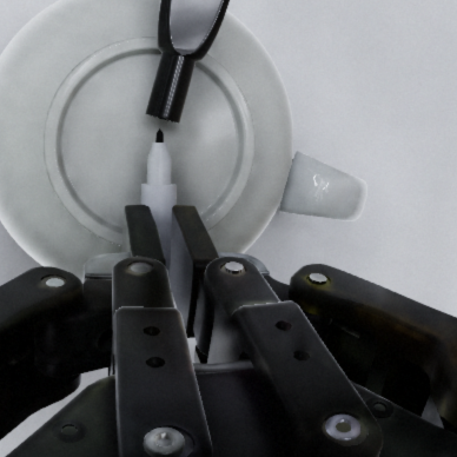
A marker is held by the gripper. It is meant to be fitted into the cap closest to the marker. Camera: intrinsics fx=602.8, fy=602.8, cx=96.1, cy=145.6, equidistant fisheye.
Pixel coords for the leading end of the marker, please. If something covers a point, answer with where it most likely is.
(159, 128)
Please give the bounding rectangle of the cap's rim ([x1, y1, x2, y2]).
[149, 115, 174, 122]
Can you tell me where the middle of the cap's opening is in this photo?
(162, 118)
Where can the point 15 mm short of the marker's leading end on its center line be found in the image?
(158, 180)
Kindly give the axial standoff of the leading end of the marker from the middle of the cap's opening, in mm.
2.8
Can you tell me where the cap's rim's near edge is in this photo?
(162, 118)
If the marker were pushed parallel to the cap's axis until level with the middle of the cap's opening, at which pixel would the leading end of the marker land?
(162, 118)
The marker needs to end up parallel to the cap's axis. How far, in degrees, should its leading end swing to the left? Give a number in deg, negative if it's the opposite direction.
-15
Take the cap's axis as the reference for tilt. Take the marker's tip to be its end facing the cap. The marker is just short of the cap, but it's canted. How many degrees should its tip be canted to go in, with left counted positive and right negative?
-15°
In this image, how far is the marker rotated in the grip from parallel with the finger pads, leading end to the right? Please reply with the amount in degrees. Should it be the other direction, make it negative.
0
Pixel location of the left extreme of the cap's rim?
(149, 115)
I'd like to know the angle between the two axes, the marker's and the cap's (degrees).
15
